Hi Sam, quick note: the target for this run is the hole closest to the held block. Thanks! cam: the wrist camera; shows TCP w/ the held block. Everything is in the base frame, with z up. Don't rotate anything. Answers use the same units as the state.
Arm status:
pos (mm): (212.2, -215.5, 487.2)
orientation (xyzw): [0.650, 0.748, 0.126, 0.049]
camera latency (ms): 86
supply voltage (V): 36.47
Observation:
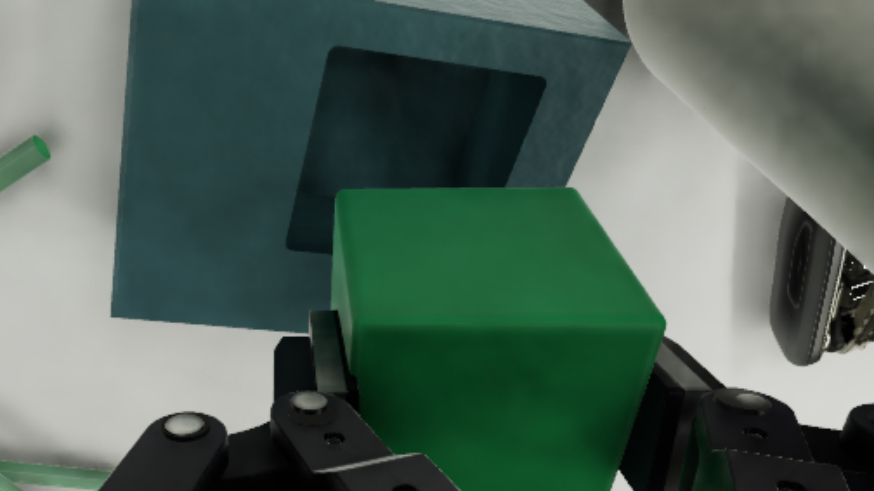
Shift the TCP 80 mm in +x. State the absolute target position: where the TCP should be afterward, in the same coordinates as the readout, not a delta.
(292.2, -215.5, 487.2)
